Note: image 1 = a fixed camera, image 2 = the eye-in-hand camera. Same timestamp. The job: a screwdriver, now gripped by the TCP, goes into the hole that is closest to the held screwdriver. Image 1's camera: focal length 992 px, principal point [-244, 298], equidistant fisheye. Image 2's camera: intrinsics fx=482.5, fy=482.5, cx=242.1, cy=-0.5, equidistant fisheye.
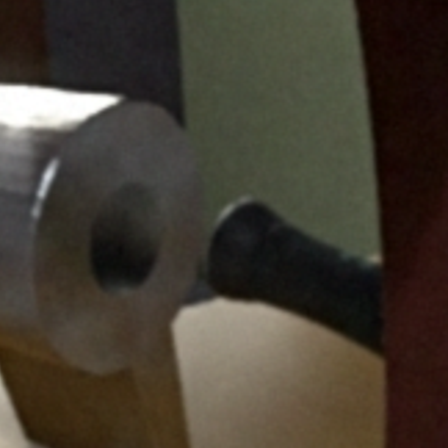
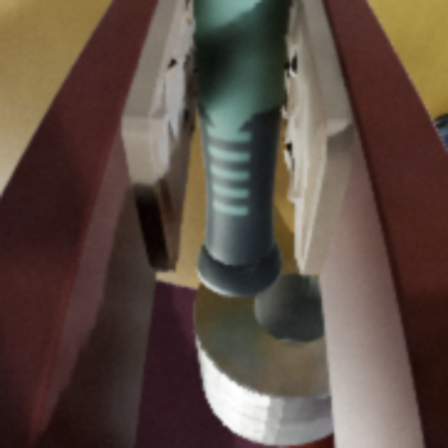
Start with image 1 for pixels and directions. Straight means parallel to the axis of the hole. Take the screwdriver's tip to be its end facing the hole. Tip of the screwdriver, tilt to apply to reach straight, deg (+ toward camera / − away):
-3°
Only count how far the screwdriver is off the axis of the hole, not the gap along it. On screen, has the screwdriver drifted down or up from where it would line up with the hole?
Up
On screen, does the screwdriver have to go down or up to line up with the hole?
Down
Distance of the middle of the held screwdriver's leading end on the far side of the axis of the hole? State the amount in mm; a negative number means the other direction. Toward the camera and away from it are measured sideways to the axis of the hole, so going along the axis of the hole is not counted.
10.8
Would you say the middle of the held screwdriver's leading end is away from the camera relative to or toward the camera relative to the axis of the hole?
away
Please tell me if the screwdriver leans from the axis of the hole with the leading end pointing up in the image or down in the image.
up
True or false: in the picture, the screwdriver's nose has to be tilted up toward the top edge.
False
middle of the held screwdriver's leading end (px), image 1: [224, 242]
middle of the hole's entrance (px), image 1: [127, 240]
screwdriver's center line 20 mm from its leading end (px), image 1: [342, 292]
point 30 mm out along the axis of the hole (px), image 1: [310, 283]
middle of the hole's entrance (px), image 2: [297, 306]
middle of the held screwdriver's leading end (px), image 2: [239, 274]
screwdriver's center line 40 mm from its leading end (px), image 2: [241, 70]
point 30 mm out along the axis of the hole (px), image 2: [314, 205]
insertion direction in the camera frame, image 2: [0.00, 0.92, 0.39]
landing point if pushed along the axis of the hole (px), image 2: [239, 300]
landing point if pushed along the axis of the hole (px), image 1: [173, 231]
